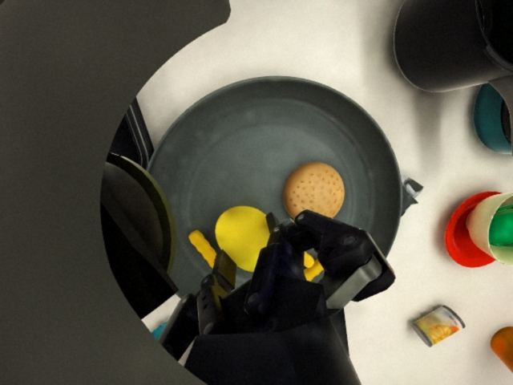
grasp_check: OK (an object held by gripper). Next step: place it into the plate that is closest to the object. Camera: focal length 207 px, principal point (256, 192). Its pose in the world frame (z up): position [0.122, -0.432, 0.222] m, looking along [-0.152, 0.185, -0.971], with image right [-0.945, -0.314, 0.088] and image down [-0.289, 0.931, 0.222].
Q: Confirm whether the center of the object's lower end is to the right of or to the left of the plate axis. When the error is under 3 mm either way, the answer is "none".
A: left
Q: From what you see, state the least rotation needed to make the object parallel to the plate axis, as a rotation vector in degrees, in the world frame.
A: [0, -2, 0]
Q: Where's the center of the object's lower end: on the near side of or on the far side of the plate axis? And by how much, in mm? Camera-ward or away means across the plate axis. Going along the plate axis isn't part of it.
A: 6.0 mm to the far side
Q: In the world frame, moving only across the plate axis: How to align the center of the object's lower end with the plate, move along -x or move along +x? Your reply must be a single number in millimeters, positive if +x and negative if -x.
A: -21.1
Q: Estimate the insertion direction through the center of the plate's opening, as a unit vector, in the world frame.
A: [0.00, 0.00, -1.00]
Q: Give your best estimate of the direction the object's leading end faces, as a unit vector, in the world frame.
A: [-0.03, 0.00, -1.00]
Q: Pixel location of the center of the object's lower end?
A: (249, 239)
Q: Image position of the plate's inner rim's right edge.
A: (399, 182)
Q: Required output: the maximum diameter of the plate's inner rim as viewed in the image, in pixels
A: 261
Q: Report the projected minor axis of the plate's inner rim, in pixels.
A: 244
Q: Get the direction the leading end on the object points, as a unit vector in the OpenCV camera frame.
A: [-0.06, -0.21, 0.97]
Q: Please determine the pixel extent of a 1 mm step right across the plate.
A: 1.0
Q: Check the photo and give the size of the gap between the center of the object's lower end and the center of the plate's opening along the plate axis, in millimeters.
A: 7.9
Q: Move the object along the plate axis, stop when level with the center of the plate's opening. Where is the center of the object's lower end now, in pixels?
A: (249, 235)
